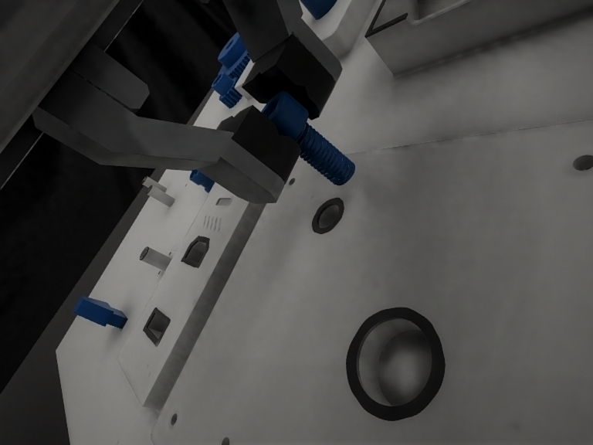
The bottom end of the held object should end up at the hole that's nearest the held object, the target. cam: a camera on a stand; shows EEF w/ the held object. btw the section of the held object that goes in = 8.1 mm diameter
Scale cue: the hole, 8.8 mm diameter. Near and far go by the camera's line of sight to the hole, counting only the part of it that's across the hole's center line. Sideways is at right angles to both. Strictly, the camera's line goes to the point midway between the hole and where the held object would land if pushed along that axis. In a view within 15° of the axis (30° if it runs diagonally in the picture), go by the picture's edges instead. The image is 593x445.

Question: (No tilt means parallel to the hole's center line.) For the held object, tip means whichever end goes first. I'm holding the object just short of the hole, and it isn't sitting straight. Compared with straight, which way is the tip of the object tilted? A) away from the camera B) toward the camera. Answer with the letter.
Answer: B
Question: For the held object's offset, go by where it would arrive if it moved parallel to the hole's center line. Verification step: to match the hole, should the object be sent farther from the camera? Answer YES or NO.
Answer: YES
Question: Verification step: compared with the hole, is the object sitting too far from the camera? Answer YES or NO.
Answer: NO
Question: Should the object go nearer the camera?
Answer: No
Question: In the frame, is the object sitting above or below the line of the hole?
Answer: Above
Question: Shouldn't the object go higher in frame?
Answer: No
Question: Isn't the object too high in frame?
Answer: Yes
